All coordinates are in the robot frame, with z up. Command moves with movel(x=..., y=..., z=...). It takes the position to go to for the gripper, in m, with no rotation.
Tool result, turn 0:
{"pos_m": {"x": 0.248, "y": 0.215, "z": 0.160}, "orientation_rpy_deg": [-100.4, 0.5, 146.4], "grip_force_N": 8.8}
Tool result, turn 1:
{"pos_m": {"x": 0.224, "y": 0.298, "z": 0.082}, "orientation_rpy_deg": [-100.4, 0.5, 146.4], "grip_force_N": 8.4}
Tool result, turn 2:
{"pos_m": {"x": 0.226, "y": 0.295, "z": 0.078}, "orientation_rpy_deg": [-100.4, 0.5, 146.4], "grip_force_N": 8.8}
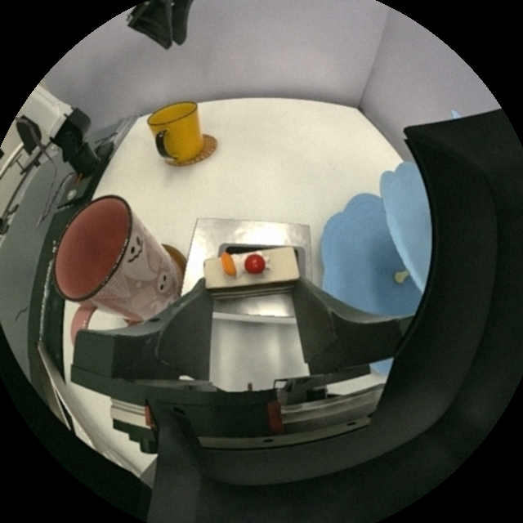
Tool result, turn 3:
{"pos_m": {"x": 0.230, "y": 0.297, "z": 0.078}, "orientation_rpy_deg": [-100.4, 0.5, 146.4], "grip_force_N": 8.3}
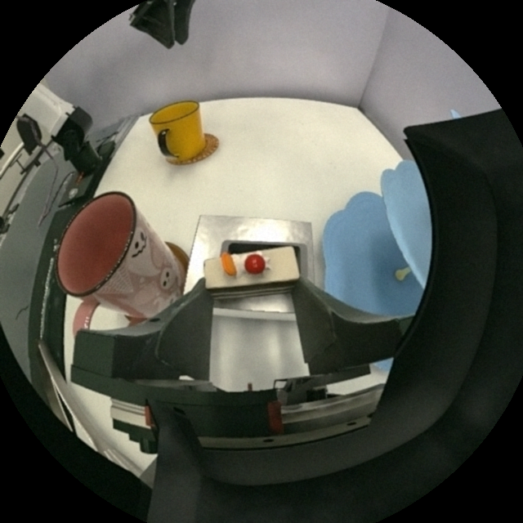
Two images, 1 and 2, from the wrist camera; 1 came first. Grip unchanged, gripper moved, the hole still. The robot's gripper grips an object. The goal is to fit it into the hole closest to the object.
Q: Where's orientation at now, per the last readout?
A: [-100.4, 0.5, 146.4]
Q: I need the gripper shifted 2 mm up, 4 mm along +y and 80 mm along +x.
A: movel(x=0.310, y=0.301, z=0.080)
